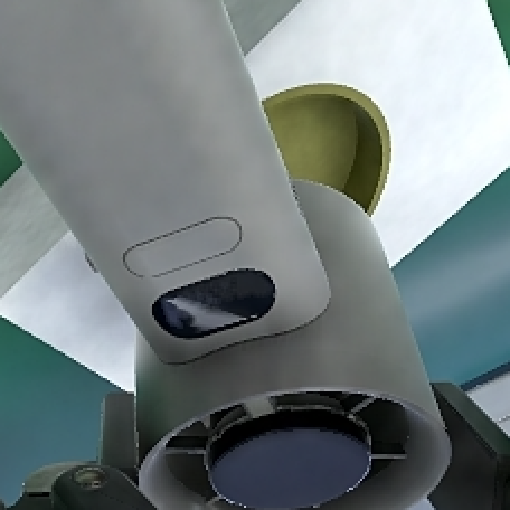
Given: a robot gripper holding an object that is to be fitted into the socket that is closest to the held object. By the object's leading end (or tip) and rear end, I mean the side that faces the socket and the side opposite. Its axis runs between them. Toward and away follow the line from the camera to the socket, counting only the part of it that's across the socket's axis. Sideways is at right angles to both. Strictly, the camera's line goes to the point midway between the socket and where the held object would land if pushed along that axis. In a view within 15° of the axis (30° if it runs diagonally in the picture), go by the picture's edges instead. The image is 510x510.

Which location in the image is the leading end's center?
[255, 272]

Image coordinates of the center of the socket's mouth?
[279, 208]

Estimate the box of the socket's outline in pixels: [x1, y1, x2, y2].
[171, 93, 382, 304]

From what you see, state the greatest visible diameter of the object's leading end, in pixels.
248 px

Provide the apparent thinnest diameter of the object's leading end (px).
171 px

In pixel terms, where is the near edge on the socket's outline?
[222, 139]

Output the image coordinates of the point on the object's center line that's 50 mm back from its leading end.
[288, 462]

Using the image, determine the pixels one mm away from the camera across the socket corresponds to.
2.8

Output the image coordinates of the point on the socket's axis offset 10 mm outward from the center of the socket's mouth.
[301, 232]

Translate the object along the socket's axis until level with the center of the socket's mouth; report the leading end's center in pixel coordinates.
[224, 235]

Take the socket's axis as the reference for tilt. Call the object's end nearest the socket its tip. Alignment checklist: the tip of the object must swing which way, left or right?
left

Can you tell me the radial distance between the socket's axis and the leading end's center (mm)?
15.0 mm
